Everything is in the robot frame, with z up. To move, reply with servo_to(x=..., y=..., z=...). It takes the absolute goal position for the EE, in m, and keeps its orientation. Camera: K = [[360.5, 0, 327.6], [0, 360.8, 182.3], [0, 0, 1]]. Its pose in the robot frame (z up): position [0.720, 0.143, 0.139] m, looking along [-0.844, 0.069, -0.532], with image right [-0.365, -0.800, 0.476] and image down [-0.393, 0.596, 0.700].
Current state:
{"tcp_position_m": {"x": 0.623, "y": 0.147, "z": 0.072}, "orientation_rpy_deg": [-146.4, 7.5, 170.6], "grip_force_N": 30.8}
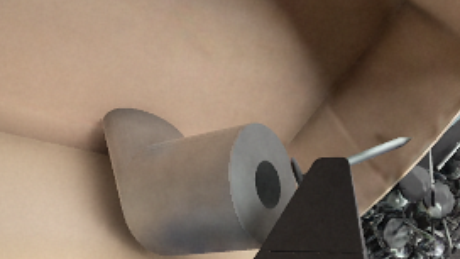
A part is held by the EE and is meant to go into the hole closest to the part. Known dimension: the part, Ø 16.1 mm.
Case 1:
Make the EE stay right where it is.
servo_to(x=0.623, y=0.147, z=0.072)

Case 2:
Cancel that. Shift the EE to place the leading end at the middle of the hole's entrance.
servo_to(x=0.620, y=0.157, z=0.064)

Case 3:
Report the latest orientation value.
[-146.4, 7.5, 170.6]
